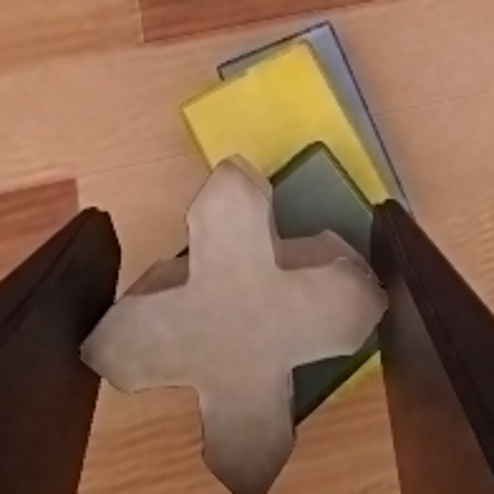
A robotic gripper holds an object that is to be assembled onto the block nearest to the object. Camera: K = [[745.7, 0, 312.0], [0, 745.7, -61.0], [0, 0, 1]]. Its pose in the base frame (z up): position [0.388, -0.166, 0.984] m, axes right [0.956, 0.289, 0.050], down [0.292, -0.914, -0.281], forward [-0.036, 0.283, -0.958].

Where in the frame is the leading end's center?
[247, 280]
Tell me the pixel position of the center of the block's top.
[304, 280]
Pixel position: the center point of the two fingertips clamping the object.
[235, 223]
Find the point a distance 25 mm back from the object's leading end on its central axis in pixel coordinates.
[236, 325]
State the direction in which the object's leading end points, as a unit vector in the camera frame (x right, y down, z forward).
[-0.04, 0.25, 0.97]
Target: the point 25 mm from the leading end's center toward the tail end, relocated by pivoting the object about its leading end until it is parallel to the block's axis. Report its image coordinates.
[239, 318]
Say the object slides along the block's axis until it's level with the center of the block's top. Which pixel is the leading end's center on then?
[249, 272]
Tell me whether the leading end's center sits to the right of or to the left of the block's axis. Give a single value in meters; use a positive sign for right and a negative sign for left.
-0.0081
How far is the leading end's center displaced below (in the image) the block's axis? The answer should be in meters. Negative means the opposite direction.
-0.0011
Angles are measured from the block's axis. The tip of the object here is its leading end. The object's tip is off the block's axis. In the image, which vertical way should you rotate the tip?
Down
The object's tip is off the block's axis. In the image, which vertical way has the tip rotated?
Up
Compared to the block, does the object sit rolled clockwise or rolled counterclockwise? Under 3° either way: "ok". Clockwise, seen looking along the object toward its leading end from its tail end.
Counterclockwise
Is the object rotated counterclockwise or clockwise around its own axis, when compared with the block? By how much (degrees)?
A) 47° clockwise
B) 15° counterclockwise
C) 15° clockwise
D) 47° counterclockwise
B
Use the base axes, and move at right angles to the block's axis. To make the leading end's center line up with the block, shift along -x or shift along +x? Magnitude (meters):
+x, 0.0081 m
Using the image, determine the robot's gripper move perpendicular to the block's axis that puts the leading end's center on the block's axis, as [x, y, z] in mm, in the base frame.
[8.1, 1.3, 0.0]
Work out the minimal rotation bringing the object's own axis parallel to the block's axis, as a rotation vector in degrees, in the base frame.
[-2, 0, 0]
